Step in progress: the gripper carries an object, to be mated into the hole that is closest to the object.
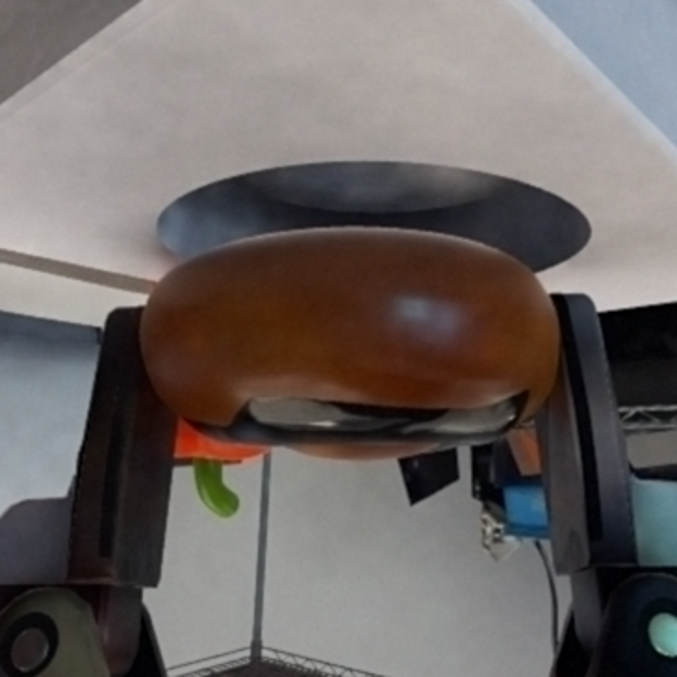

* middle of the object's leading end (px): (349, 270)
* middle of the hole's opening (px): (373, 247)
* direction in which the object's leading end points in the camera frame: [-0.03, -0.96, 0.29]
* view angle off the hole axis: 73 degrees
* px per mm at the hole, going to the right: 6.4
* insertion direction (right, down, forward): [0.00, -0.95, 0.31]
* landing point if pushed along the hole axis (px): (349, 257)
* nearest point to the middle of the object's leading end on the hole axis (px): (373, 261)
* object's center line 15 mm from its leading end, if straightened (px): (348, 363)
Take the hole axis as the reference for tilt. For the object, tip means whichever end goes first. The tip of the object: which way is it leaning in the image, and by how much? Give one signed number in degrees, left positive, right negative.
2°
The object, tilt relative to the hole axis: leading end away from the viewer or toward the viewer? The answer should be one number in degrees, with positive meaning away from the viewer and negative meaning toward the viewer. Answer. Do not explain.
-1
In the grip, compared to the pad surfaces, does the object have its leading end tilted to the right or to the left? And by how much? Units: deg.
0 degrees
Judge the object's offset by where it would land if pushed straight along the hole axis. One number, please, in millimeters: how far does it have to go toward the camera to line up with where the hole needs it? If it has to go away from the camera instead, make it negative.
+5.5 mm
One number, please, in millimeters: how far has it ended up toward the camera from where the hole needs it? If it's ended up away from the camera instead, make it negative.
-5.5 mm
